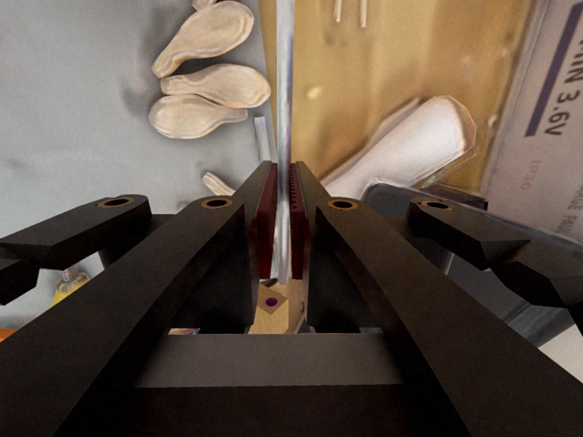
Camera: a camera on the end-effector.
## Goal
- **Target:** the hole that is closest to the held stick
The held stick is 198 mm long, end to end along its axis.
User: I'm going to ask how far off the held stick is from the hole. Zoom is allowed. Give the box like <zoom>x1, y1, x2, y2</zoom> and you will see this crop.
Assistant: <zoom>250, 230, 350, 330</zoom>
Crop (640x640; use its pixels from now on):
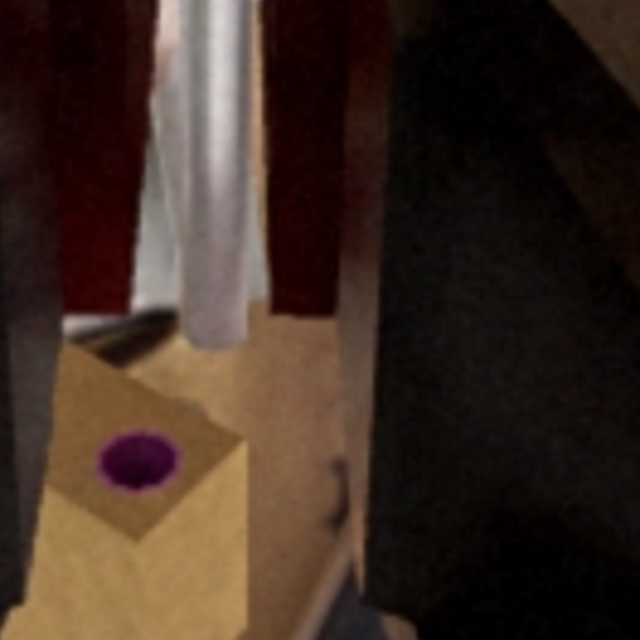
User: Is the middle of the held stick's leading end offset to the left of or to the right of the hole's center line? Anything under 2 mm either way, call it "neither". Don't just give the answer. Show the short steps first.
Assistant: Leading end at [214, 329], hole at [138, 460]
Gap along the axis ≈ 17.6 mm
Pushed straight in, it lands at [215, 459]
Its miss has a component of 76.9 px right
Scale that way ≈ 9.24 px/mm
Offset = 76.9 / 9.24 = 8.3 mm
So: right
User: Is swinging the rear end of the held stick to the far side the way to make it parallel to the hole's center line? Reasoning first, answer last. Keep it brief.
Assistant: Leading end at [214, 329]
30 mm back along its center line: [216, 88]
If it were straight, that would be at [212, 78]
The difference has a component of 9.6 px to the near side
At about 5.35 px/mm, that's 9.6 / 5.35 = 1.8 mm
Its rear end leans asin(1.8 / 30) = 3° that way, so its leading end points to the far side
So: yes
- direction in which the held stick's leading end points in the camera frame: [-0.02, 0.89, 0.46]
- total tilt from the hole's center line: 3°
